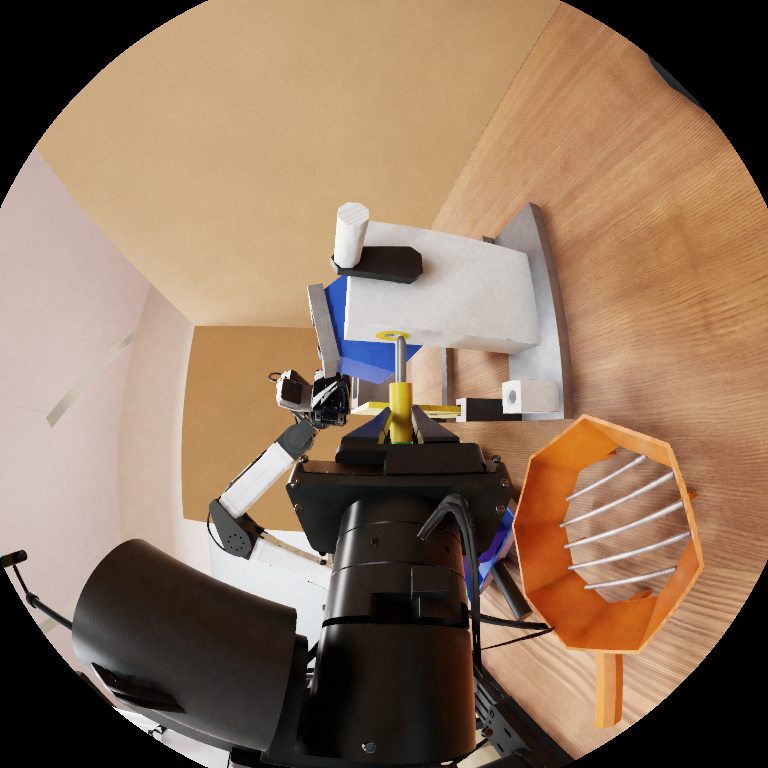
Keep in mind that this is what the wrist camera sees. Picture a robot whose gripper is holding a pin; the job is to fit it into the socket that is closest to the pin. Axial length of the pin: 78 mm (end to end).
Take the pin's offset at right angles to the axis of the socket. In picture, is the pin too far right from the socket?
Yes
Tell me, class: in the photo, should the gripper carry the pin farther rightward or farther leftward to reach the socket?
It should carry it farther leftward.
